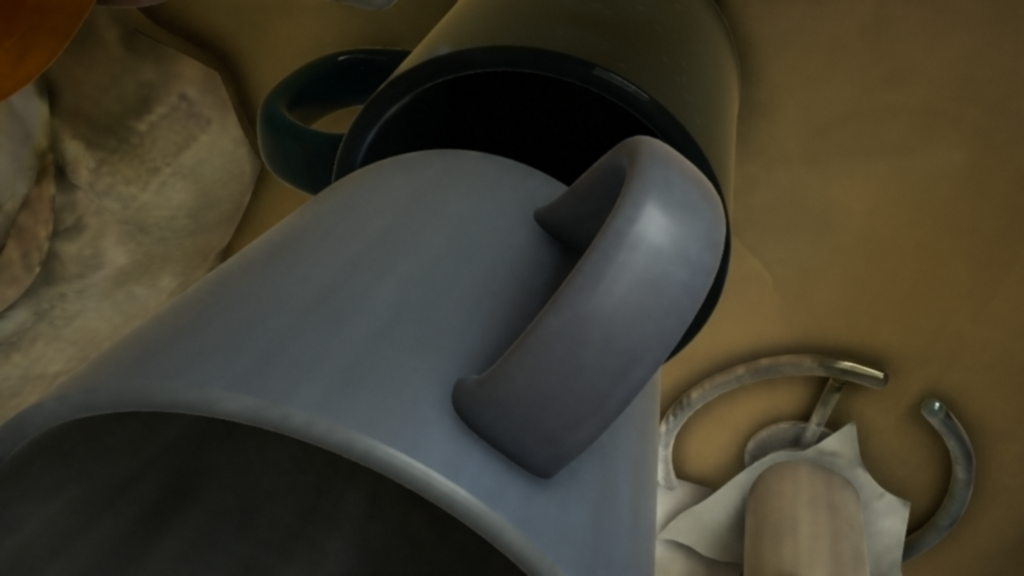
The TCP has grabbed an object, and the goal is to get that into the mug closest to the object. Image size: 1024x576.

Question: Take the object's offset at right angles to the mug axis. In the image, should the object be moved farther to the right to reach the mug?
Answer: Yes
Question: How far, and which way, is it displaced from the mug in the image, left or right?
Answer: 3.8 mm left
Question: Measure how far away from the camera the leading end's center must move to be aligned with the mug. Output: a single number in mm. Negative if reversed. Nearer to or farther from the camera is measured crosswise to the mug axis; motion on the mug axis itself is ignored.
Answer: 1.2
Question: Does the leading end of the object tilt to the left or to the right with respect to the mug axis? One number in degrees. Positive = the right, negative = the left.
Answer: 2
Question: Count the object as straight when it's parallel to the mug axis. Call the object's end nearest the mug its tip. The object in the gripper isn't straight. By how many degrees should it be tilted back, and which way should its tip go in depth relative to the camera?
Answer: 7°, tip toward the camera
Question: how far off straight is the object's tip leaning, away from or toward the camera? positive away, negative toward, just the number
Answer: +7°
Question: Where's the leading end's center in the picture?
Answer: [471, 321]
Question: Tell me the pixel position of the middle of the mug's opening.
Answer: [520, 248]
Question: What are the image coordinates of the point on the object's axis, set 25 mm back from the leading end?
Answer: [433, 393]
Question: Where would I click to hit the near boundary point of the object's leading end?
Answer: [537, 165]
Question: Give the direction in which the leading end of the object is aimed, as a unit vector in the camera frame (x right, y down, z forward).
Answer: [0.24, -0.50, 0.83]
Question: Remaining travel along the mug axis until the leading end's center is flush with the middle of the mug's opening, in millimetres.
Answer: 31.4 mm
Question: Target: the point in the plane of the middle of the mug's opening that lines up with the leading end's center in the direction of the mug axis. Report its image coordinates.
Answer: [507, 239]
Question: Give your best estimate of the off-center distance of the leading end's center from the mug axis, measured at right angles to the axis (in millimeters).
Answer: 4.0
